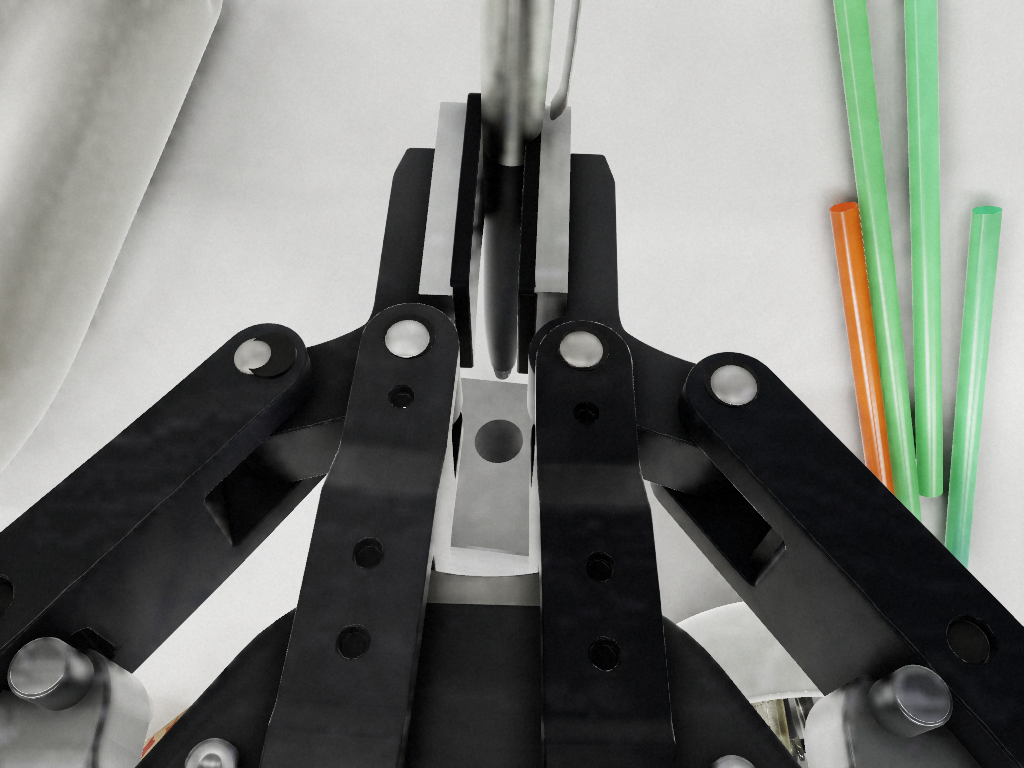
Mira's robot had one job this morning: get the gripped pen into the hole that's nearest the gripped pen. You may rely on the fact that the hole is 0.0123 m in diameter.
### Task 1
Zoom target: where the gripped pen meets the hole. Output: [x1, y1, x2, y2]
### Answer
[390, 240, 630, 480]
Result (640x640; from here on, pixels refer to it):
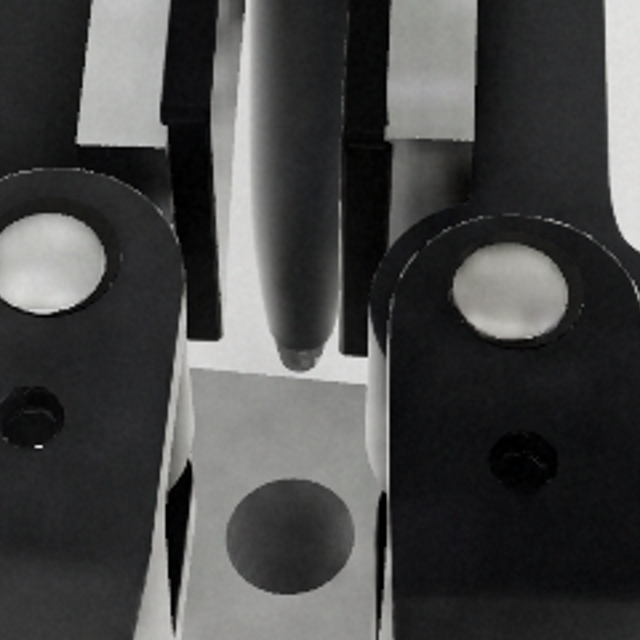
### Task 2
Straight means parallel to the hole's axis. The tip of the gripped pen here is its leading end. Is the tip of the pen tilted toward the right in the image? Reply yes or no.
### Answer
no
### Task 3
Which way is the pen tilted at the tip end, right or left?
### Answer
Left
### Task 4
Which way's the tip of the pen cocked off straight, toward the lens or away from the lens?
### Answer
Away
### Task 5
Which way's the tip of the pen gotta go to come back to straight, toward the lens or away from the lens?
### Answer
Toward
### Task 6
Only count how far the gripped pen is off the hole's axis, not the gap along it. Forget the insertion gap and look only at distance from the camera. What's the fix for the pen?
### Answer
Move it toward the camera.
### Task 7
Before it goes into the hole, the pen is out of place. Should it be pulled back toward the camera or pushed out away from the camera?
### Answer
Pulled back
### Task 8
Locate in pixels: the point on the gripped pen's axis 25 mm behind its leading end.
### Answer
(305, 210)
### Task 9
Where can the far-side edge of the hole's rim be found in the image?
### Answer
(280, 479)
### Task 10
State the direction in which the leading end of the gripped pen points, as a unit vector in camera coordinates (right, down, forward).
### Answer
[-0.03, 0.45, 0.89]
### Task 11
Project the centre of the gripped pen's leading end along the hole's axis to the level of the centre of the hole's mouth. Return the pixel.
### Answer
(318, 476)
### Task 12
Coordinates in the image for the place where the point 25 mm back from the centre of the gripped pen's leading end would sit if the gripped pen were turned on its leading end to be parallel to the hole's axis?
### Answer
(273, 192)
